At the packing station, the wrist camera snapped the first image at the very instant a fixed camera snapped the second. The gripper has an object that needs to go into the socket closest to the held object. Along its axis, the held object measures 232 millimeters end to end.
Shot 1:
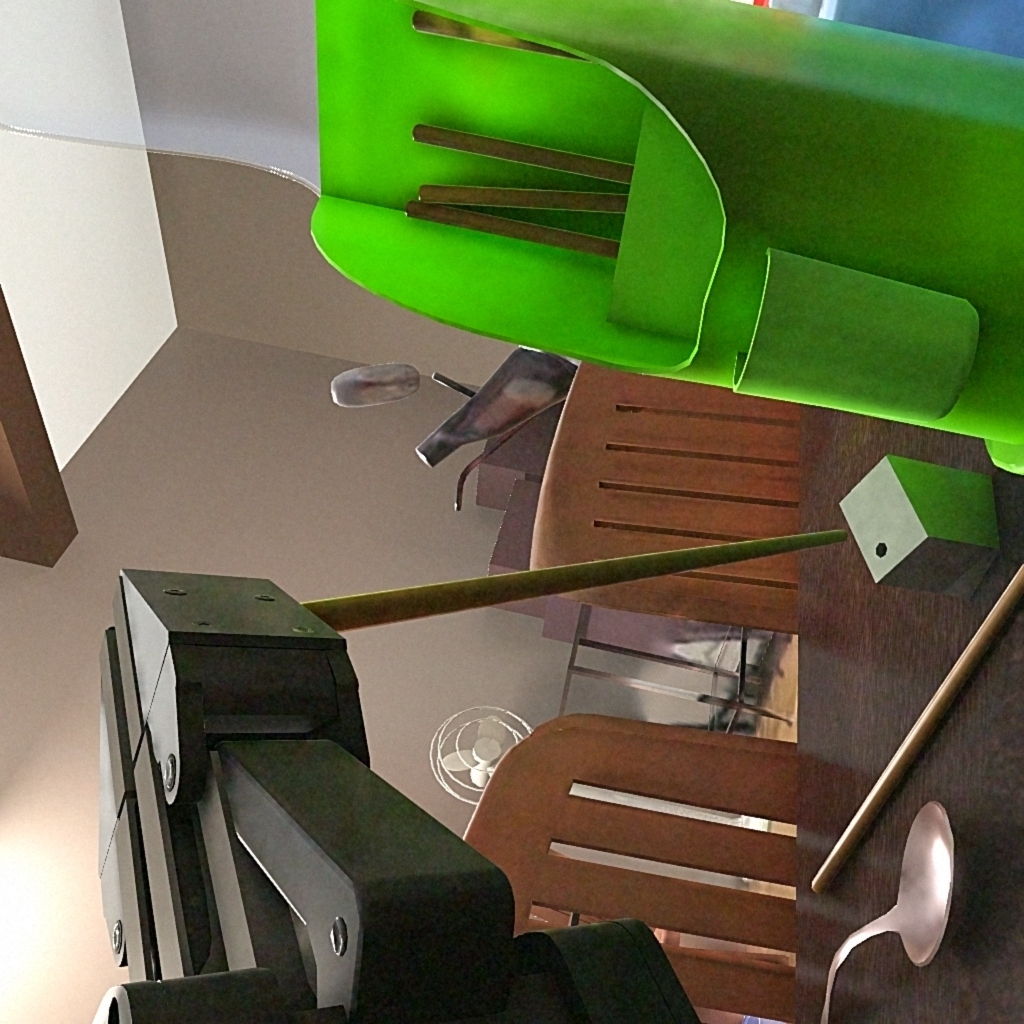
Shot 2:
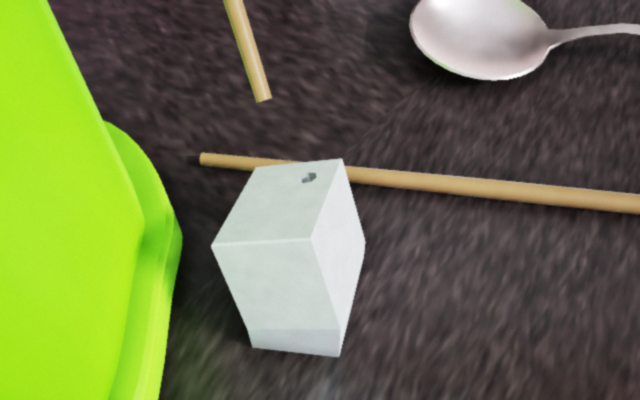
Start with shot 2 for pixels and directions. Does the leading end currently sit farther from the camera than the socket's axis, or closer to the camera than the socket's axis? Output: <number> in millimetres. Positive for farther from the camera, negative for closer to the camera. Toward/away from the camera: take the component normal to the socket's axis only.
5.0

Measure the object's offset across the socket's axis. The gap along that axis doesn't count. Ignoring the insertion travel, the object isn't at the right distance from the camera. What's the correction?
Bring it closer to the camera.

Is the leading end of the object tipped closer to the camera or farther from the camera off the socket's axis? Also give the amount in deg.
24° closer

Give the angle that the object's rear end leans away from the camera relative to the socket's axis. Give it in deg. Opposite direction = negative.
24

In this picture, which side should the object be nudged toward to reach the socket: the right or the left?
It should be nudged toward the right.
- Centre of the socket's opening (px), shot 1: (881, 549)
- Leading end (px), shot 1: (841, 535)
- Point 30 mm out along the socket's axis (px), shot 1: (814, 538)
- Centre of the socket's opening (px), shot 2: (307, 177)
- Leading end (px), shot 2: (264, 100)
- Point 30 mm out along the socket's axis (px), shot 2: (277, 82)
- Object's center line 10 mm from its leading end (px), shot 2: (253, 64)
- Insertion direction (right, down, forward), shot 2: [0.25, 0.81, 0.53]
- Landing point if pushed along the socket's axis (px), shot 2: (289, 174)
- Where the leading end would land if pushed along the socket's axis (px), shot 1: (895, 544)

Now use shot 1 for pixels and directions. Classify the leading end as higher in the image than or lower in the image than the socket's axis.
Higher

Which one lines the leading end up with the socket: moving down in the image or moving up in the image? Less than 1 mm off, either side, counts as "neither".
Down

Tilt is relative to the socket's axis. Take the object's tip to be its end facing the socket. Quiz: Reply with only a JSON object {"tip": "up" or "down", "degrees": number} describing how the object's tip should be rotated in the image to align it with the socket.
{"tip": "down", "degrees": 9}

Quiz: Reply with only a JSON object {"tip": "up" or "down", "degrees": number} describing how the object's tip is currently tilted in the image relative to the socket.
{"tip": "up", "degrees": 9}

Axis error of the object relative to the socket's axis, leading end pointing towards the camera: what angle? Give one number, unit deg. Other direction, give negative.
-22

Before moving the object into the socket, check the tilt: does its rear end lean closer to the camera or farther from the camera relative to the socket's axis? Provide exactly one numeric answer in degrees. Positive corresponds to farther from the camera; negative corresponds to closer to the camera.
-22
